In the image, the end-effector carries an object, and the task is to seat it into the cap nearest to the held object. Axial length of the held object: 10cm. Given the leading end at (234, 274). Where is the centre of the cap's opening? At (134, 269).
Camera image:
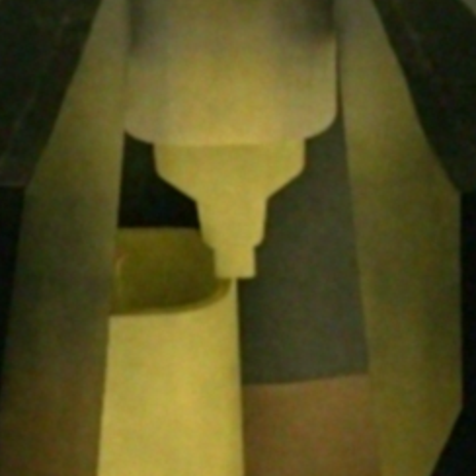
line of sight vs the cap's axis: 51°
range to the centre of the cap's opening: 18.0 cm
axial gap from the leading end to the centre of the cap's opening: 1.3 mm
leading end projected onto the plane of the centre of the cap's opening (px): (235, 283)
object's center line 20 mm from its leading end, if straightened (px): (227, 129)

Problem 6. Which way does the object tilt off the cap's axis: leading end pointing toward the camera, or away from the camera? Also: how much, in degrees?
1° toward

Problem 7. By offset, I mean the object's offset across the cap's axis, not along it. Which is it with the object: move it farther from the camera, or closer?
Move it farther from the camera, 3.8 mm.
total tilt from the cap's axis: 1°
